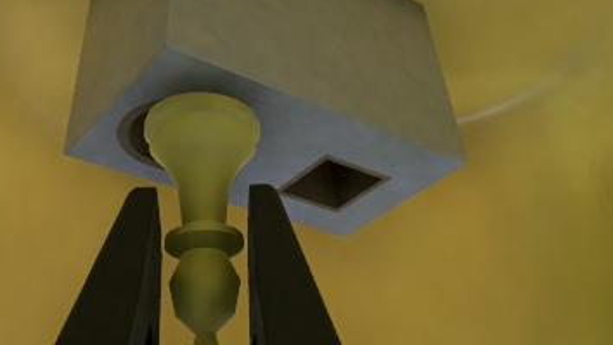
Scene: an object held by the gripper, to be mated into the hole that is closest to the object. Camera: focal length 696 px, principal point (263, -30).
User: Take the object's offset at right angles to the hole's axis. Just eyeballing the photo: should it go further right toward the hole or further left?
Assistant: It should go further left.

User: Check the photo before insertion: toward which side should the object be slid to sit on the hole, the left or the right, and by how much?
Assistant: The left, 2.1 mm

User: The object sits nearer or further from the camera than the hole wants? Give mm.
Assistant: Nearer, 8.2 mm.

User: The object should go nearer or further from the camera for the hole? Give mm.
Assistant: Further, 8.2 mm.

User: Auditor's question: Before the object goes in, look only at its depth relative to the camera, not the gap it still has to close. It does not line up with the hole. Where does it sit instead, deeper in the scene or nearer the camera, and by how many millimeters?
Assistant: Nearer the camera, 8.2 mm
